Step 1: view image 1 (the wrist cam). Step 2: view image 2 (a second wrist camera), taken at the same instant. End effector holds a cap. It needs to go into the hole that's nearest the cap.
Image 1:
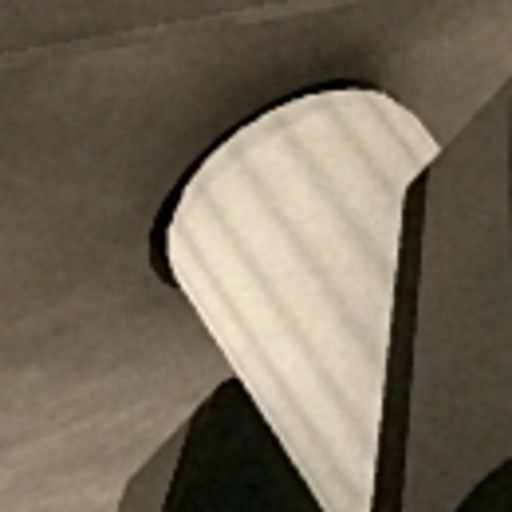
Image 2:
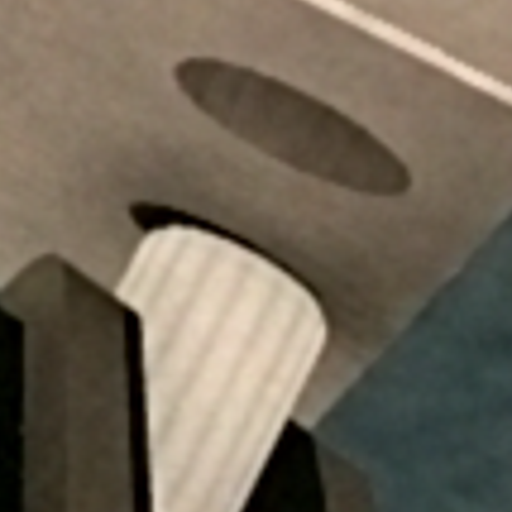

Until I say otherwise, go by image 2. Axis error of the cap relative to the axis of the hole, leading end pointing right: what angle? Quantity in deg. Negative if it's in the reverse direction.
+1
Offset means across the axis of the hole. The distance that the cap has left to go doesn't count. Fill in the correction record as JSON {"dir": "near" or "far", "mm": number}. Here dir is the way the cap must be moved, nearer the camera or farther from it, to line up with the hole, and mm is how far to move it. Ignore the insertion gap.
{"dir": "far", "mm": 1}
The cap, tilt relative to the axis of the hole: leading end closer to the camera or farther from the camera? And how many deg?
2° farther
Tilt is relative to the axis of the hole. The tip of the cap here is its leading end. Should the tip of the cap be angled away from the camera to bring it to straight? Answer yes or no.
no
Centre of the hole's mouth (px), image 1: (277, 188)
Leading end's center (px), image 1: (281, 175)
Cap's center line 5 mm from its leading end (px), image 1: (333, 251)
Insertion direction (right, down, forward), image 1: [-0.56, -0.69, 0.46]
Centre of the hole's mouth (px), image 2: (223, 257)
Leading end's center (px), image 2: (242, 272)
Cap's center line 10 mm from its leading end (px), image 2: (175, 402)
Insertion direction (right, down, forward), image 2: [0.47, -0.81, 0.36]
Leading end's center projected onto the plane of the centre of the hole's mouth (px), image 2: (244, 266)
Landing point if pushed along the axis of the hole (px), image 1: (276, 169)
